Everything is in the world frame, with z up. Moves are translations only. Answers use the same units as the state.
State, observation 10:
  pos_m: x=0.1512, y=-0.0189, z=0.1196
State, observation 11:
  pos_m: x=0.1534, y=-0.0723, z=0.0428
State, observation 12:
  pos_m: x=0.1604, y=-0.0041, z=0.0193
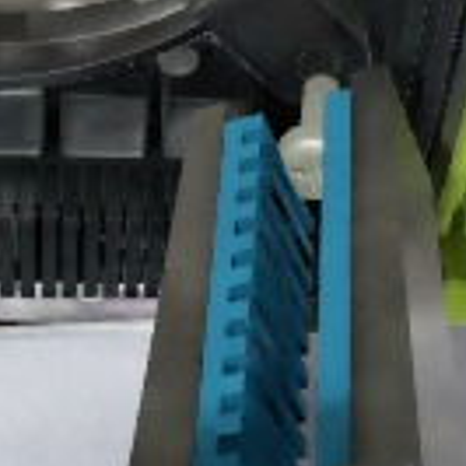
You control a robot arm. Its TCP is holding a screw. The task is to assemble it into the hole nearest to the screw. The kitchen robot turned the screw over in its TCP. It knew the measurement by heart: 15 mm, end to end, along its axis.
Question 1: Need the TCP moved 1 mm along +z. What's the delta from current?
x=0.0000, y=0.0000, z=0.0010
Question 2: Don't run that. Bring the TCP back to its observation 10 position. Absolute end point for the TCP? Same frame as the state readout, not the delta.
x=0.1512, y=-0.0189, z=0.1196
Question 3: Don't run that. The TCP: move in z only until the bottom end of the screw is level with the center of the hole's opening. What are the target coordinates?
x=0.1604, y=-0.0041, z=0.0178
